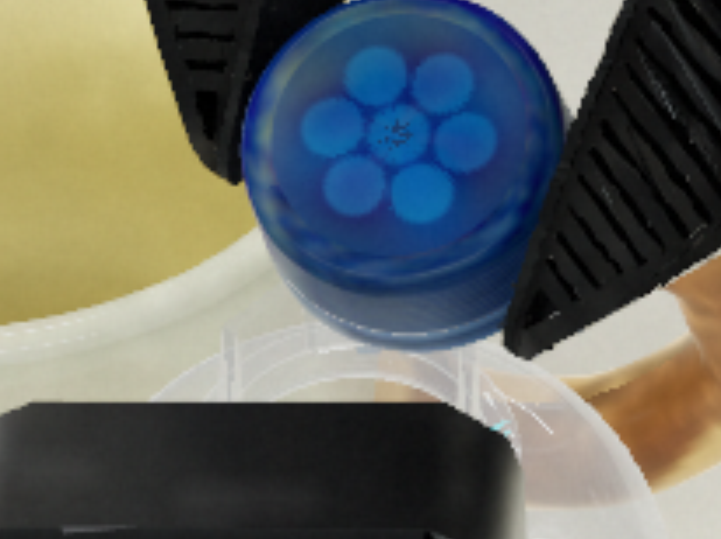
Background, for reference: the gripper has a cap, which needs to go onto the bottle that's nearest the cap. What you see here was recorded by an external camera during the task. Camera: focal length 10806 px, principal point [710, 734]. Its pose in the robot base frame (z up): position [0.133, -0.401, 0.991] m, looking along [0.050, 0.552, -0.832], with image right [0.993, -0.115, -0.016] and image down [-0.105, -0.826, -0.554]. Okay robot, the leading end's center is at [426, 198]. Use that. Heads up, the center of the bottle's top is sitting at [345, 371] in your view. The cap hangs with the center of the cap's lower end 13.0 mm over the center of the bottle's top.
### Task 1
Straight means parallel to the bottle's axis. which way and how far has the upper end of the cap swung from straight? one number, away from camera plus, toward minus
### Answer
-15°
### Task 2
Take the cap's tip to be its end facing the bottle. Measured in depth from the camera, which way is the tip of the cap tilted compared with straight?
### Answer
Away from the camera
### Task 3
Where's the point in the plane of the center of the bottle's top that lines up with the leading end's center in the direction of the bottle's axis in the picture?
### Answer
[432, 280]
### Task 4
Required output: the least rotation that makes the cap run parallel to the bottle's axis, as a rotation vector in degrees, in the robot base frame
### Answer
[-14, 9, 0]
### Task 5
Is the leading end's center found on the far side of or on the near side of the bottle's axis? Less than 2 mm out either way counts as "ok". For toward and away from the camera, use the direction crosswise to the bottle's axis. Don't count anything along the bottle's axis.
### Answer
far side
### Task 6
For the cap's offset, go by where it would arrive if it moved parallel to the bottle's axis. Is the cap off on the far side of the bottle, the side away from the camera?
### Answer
Yes
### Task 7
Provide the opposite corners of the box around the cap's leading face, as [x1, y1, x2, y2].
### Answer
[263, 44, 590, 354]
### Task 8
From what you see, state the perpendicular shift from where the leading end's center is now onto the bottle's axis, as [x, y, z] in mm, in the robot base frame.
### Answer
[-9.2, -9.5, 0.0]
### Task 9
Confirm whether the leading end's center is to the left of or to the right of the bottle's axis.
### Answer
right
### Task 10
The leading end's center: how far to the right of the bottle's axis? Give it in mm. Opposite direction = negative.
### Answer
+8.7
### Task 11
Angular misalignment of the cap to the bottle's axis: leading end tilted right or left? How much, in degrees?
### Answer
right, 8°
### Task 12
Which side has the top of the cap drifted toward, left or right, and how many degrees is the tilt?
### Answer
Left, 8°
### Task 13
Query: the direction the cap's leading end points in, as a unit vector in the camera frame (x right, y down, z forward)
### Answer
[0.13, 0.31, 0.94]
